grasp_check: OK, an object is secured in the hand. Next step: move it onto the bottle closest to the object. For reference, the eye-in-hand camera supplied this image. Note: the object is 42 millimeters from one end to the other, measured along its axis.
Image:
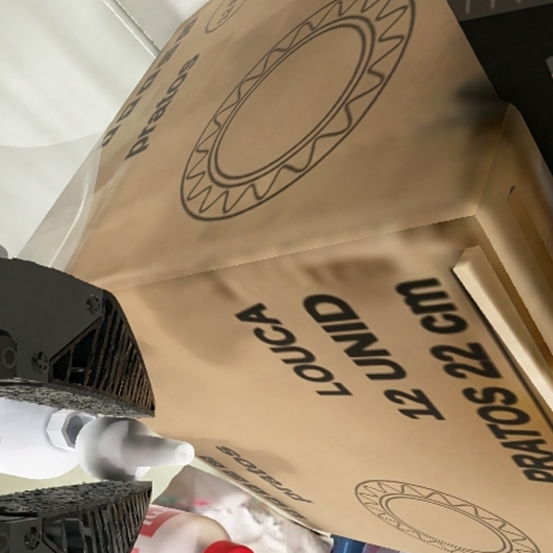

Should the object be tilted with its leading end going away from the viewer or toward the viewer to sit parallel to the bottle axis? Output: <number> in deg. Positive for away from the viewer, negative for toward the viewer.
1
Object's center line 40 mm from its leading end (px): (181, 453)
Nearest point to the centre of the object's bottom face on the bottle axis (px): (116, 432)
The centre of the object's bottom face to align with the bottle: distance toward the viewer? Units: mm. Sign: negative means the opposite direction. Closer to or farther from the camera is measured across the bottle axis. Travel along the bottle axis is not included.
-3.3
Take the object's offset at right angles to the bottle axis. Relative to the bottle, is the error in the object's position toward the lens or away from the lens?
Toward the lens
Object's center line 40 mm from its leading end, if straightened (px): (178, 456)
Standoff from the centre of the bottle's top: 22.0 mm
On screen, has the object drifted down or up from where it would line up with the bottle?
Down
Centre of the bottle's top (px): (83, 430)
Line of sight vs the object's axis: 29 deg
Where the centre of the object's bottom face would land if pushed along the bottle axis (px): (71, 444)
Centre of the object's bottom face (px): (104, 448)
